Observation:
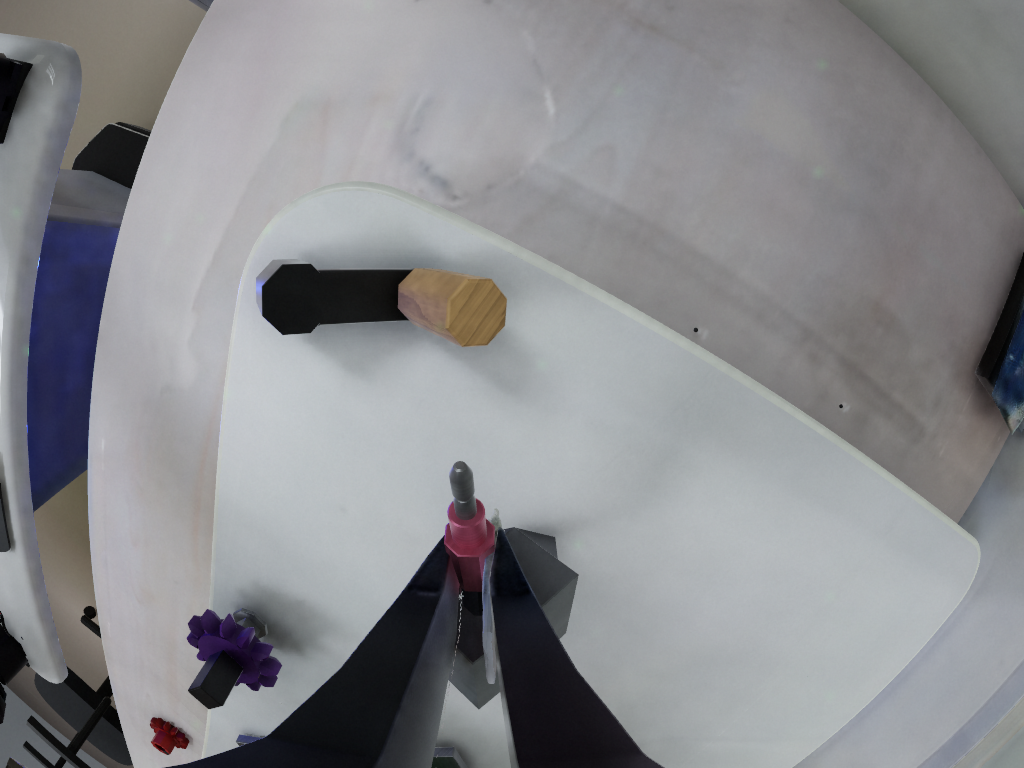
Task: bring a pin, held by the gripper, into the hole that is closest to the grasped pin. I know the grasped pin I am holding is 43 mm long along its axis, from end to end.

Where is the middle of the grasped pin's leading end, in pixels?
[475, 572]
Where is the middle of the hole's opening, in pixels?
[485, 594]
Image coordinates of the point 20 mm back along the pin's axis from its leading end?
[469, 532]
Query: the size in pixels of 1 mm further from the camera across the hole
3.4
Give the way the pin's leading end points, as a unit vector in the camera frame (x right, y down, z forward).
[0.00, 0.72, 0.70]
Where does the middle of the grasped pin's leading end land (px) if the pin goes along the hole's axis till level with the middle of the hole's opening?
[476, 586]
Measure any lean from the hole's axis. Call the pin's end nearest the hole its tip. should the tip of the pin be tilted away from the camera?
no
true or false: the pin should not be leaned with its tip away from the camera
true
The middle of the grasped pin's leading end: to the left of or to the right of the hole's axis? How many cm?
0.2 cm left
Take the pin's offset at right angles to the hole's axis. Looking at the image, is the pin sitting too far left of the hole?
Yes
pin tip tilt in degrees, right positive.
2
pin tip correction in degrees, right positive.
-2
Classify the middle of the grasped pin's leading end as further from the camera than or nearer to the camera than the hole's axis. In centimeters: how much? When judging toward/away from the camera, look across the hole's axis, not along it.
0.2 cm further
